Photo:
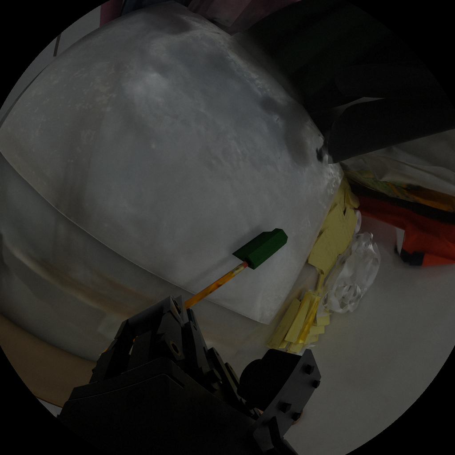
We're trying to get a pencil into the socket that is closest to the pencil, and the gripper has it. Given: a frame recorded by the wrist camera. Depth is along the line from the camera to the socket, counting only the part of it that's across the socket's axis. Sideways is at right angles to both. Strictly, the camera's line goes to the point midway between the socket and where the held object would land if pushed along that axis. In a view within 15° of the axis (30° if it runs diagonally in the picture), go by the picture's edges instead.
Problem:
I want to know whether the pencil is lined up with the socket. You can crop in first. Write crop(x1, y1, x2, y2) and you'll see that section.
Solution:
crop(190, 220, 290, 320)
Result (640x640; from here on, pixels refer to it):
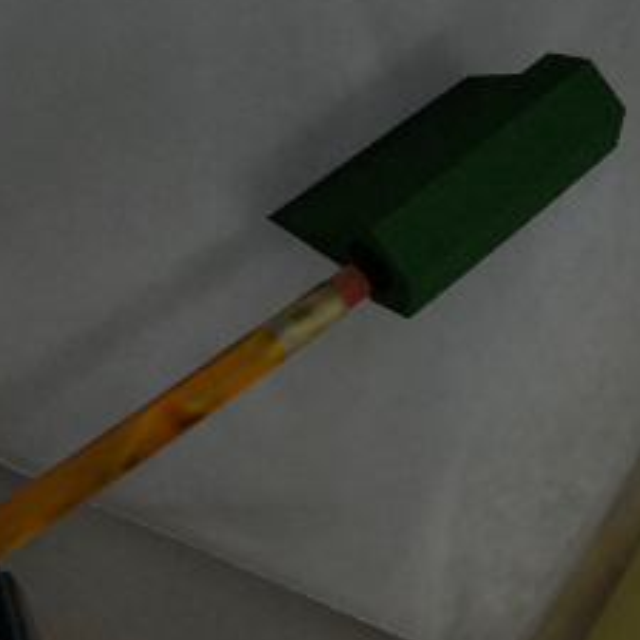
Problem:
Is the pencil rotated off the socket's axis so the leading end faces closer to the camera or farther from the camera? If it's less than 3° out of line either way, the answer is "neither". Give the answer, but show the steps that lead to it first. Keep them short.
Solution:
If it were straight, the pencil would be seen about 70° from end-on
It's seen about 69° from end-on
Its rear end leans 70 - 69 = 1° closer to the camera, so its leading end points farther from the camera
So: neither
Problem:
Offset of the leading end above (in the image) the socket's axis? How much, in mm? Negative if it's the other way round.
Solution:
-0.5
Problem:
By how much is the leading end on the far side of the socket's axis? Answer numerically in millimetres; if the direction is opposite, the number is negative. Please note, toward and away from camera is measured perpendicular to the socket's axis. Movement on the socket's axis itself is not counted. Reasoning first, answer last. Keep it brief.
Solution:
Leading end at (360, 277), socket at (370, 266)
Gap along the axis ≈ 0.2 mm
Pushed straight in, it lands at (361, 276)
Its miss has a component of 13.1 px farther from the camera
Scale that way ≈ 2.14 px/mm
Offset = 13.1 / 2.14 = 6.1 mm
So: +6.1
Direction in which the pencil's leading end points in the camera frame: [0.79, -0.48, 0.39]
